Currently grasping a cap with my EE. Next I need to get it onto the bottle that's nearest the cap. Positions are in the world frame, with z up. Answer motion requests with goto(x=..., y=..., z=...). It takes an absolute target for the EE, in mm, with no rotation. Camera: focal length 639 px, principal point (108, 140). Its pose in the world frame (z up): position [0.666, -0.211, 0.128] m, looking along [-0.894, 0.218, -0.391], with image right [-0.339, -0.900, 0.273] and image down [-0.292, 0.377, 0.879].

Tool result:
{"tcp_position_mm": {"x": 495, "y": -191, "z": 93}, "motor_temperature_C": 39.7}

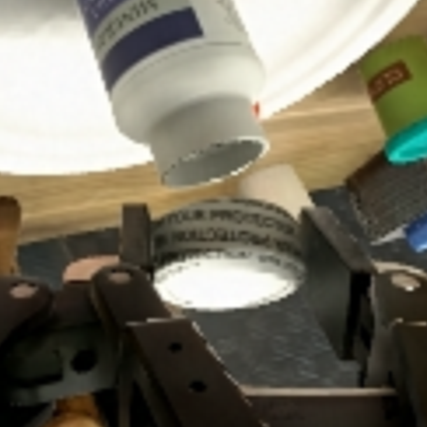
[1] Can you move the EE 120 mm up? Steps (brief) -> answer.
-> Now at {"x": 495, "y": -191, "z": 93}
Move by {"x": 0, "y": 0, "z": 120}
x: 495 + 0 = 495
y: -191 + 0 = -191
z: 93 + 120 = 213
Final answer: goto(x=495, y=-191, z=213)
